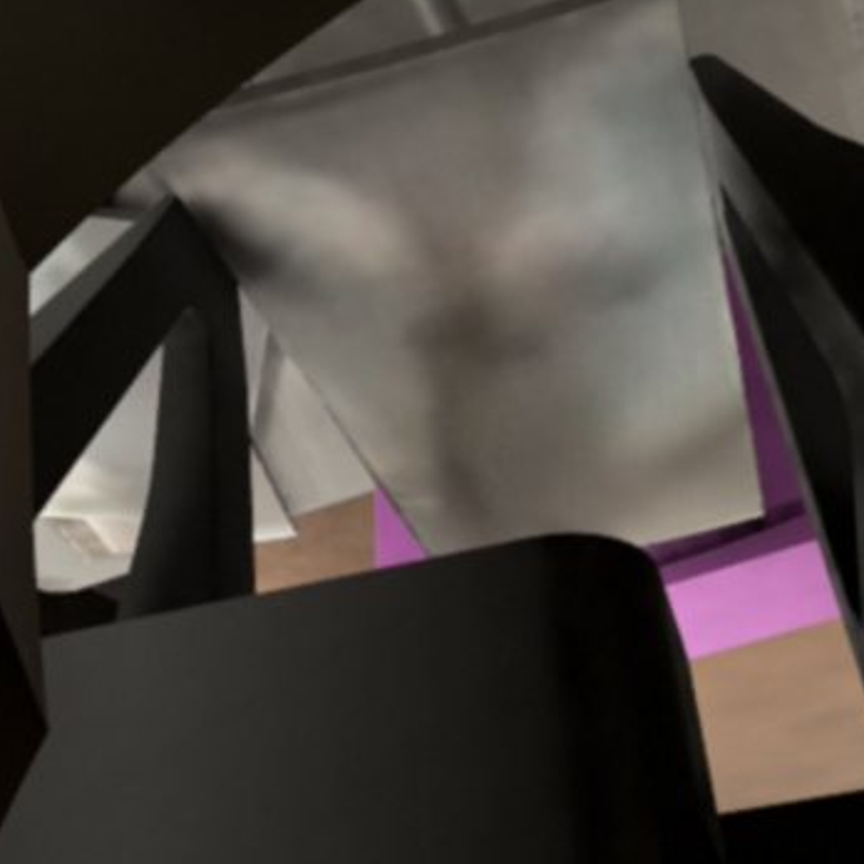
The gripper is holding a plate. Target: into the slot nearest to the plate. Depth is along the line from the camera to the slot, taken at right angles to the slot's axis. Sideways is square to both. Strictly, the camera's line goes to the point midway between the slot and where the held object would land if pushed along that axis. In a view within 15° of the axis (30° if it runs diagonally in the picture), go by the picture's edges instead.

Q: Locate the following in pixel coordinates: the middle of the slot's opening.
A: [653, 557]
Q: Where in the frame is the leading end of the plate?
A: [599, 545]
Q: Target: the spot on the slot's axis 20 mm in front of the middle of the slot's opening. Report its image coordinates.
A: [613, 515]
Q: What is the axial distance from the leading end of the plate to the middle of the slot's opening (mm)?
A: 18 mm
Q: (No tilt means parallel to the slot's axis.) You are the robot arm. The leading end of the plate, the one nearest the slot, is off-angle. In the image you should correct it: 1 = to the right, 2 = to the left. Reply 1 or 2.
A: 1
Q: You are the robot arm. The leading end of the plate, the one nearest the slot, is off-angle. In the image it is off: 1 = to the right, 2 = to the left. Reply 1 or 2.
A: 2
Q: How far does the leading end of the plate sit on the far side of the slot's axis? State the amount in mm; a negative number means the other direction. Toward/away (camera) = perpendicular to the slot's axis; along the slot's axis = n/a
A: -1
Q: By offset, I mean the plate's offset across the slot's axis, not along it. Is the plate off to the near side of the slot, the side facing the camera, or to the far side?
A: near
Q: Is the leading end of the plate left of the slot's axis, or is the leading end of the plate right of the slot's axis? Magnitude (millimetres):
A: left, 6 mm
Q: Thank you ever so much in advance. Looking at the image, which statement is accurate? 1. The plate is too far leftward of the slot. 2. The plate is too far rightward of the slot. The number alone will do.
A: 1
